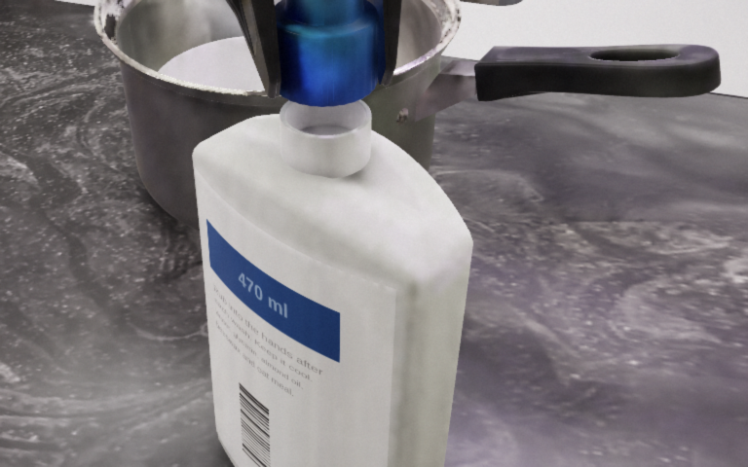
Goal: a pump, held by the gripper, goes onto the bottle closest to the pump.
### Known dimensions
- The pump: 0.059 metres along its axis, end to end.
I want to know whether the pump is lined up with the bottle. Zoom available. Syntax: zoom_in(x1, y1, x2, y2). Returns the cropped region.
zoom_in(220, 0, 420, 200)
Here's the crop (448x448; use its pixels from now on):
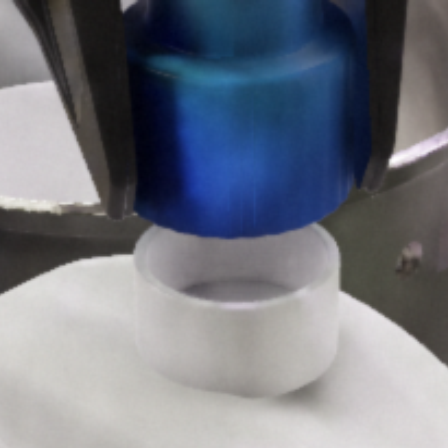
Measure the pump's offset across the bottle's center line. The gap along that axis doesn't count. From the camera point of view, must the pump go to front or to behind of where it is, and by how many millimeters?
To front, 5 mm
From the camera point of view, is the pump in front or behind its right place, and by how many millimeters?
Behind, 5 mm
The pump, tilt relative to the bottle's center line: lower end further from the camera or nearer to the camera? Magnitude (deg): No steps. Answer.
0°
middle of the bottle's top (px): [236, 253]
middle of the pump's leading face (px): [234, 182]
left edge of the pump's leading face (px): [114, 183]
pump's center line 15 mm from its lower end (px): [233, 75]
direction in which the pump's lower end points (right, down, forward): [-0.02, 0.80, 0.60]
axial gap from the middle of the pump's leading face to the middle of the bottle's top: 7 mm
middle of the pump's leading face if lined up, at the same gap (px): [236, 202]
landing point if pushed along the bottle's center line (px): [234, 233]
